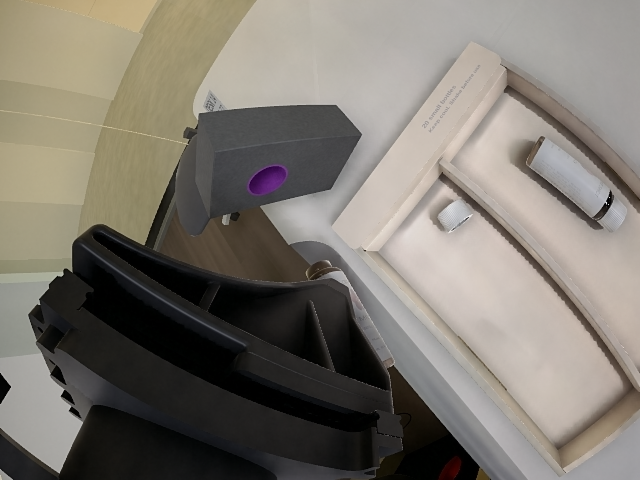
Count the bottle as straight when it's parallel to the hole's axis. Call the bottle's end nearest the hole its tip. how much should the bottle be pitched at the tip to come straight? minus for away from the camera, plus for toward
+12°

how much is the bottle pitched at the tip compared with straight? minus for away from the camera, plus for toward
-12°
